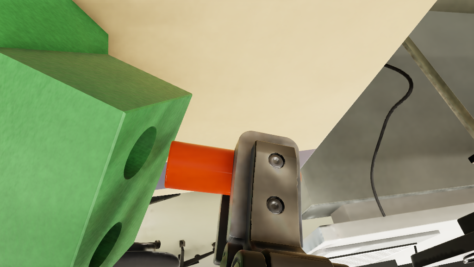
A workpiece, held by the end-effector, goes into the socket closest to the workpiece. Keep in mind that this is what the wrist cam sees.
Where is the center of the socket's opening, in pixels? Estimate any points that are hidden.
(141, 152)
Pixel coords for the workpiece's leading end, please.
(168, 163)
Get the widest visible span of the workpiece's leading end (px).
48 px
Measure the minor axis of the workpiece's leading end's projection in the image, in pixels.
2 px
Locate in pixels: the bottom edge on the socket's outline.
(126, 179)
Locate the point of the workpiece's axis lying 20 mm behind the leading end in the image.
(224, 171)
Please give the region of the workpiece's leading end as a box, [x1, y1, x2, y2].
[164, 140, 171, 187]
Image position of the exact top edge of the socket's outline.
(155, 126)
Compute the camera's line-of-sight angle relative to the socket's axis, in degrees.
73°
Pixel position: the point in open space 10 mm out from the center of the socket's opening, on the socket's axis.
(168, 165)
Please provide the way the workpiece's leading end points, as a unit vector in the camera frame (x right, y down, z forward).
[-0.98, -0.15, -0.14]
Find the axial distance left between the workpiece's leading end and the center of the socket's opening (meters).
0.008 m
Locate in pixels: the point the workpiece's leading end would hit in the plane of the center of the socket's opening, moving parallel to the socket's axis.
(147, 154)
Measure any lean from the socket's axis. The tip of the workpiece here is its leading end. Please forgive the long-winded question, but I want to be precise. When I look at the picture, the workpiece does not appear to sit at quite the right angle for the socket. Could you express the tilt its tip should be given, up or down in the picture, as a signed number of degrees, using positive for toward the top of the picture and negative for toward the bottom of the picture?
+18°
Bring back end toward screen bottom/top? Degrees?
Toward screen bottom, 18°
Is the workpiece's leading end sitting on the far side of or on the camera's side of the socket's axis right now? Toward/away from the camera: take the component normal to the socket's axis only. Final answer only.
Far side
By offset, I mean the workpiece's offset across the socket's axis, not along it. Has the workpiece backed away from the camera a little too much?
Yes
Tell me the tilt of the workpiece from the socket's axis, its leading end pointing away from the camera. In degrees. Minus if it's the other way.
-9
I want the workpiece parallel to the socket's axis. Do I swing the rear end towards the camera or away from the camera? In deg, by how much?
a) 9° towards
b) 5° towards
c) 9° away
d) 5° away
a
